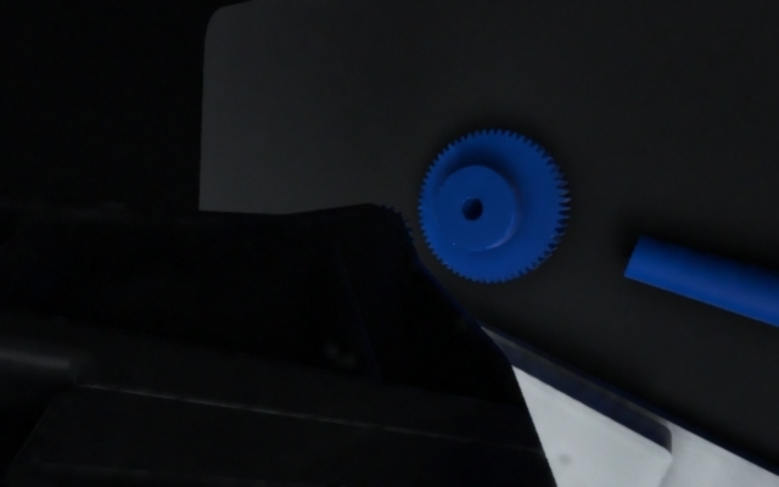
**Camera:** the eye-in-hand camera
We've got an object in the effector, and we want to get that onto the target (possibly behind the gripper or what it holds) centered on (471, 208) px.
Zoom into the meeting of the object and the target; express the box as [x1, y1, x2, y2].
[310, 100, 550, 340]
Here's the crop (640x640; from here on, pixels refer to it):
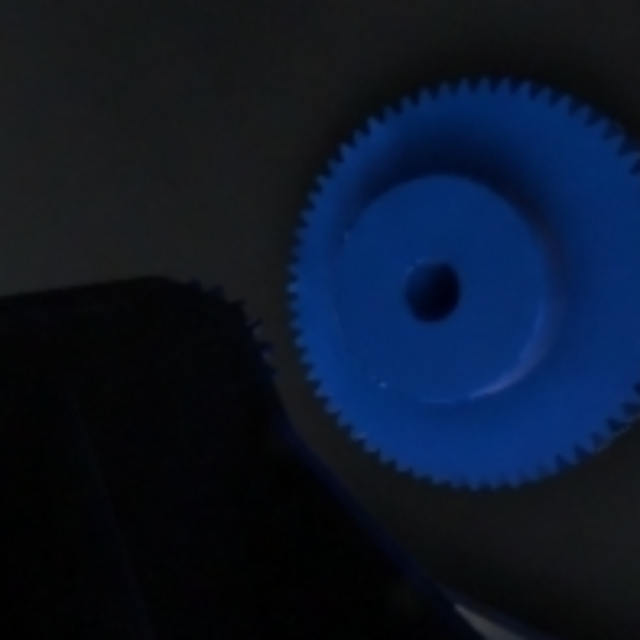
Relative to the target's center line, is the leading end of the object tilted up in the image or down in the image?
up
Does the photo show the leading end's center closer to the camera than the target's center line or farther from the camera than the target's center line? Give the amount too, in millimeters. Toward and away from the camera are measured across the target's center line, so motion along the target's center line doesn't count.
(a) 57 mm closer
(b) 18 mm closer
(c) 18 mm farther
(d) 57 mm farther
c
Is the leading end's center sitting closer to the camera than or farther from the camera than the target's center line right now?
farther
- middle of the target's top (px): (430, 289)
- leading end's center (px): (201, 363)
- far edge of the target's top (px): (331, 300)
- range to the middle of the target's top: 14.5 cm
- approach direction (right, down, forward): [0.61, -0.09, 0.79]
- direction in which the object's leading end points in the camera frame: [0.47, -0.32, 0.82]
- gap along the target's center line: 33 mm
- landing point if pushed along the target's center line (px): (329, 346)
